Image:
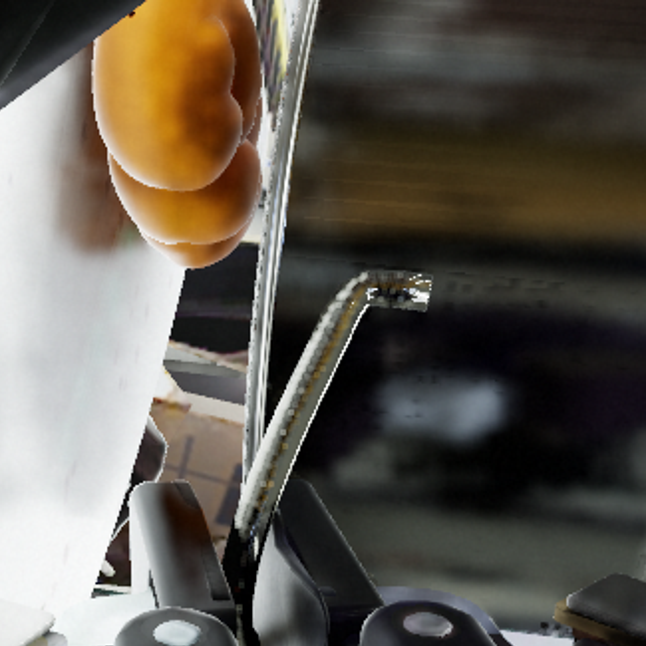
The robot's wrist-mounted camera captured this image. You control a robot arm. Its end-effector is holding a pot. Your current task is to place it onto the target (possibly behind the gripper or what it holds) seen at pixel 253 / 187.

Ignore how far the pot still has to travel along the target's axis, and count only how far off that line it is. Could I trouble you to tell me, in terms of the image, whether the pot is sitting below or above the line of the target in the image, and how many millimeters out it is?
Below, 8 mm
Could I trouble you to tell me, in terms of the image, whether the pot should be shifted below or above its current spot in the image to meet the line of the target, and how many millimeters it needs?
Above, 8 mm
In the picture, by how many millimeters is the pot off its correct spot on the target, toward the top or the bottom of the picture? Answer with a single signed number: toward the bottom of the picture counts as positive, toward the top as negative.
+8 mm
